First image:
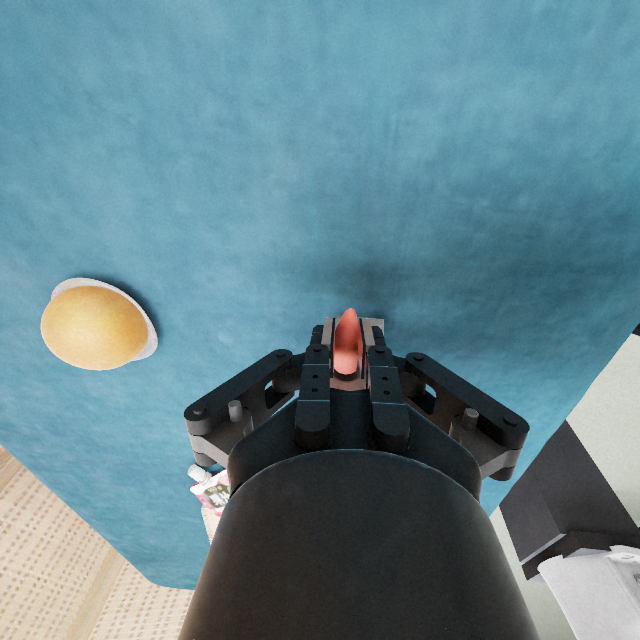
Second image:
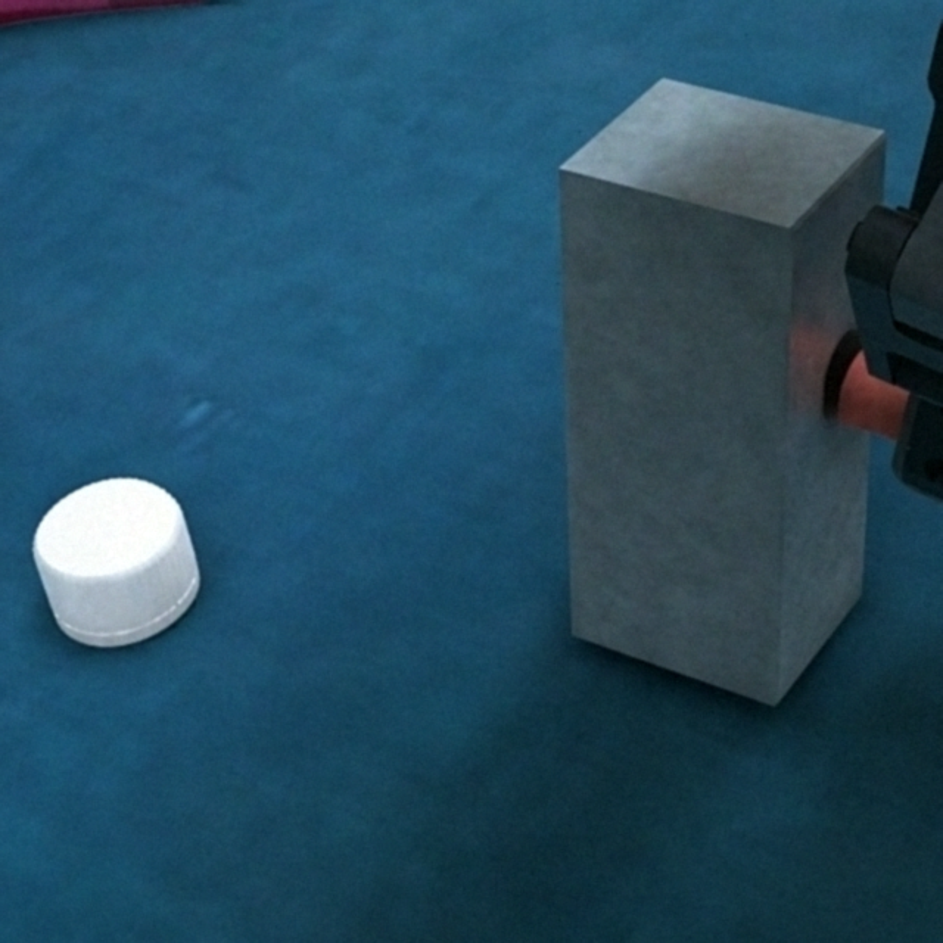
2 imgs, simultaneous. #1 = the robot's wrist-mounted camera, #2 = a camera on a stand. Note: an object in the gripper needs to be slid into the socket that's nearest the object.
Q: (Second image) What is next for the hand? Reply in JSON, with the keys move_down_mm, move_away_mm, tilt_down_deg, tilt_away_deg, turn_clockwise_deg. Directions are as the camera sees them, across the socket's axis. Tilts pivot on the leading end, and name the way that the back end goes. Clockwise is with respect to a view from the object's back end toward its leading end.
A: {"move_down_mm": -1.5, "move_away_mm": -1.4, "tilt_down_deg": -3, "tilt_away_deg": -1, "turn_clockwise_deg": 0}
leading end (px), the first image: (345, 366)
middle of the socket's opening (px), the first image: (345, 371)
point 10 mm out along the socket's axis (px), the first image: (345, 360)
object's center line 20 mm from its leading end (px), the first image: (347, 343)
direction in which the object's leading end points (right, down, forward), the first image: [0.00, 0.83, 0.55]
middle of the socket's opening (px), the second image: (843, 374)
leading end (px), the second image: (856, 386)
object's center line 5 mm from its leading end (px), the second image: (880, 394)
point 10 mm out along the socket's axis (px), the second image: (892, 387)
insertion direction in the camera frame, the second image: [-0.85, -0.28, 0.45]
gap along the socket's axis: 2.6 mm
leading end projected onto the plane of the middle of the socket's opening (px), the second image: (843, 382)
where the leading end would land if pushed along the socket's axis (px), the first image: (345, 368)
